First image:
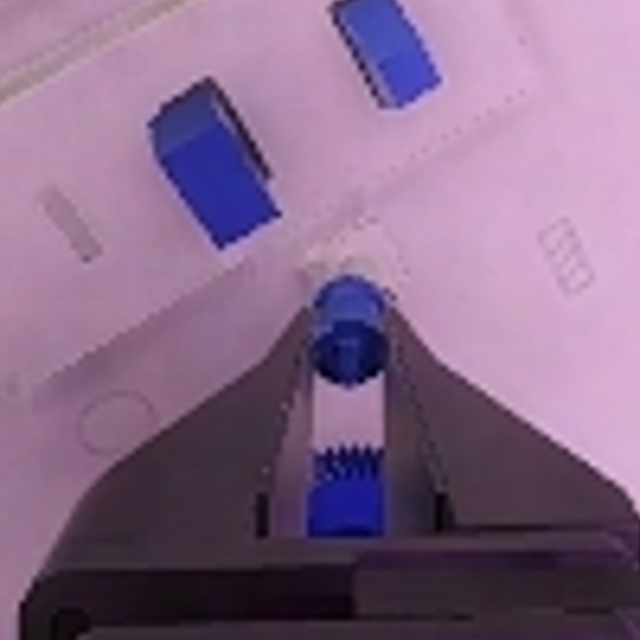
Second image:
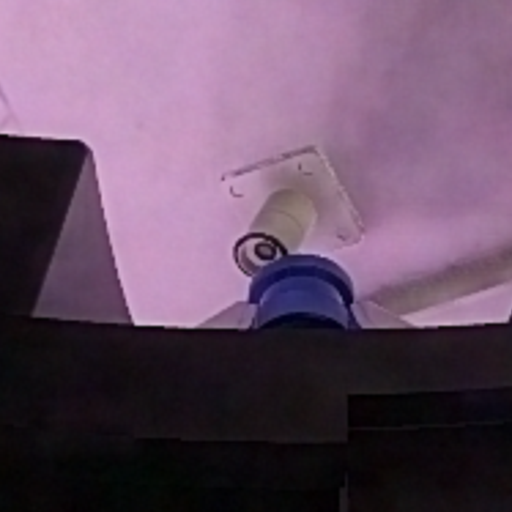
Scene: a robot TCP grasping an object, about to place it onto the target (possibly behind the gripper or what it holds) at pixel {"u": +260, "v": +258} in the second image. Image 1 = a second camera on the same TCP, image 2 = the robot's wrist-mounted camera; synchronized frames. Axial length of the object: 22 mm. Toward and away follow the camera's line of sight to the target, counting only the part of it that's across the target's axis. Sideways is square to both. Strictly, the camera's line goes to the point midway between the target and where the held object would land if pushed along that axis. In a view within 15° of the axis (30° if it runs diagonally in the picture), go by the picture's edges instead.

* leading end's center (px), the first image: (349,308)
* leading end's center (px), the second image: (301,293)
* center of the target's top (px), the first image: (378,309)
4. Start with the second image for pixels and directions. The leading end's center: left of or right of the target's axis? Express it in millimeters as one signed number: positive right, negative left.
8
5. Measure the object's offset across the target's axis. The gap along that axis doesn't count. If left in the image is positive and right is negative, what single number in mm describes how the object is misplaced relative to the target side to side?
-8 mm
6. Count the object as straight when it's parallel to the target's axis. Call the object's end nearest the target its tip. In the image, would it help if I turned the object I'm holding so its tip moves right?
Yes
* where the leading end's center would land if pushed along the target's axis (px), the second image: (307,283)
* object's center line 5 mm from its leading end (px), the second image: (301,312)
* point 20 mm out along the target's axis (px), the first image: (412,369)
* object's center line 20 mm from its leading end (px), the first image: (349,372)
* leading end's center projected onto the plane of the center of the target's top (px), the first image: (345,300)
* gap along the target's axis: 3 mm
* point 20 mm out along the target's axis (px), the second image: (213,330)
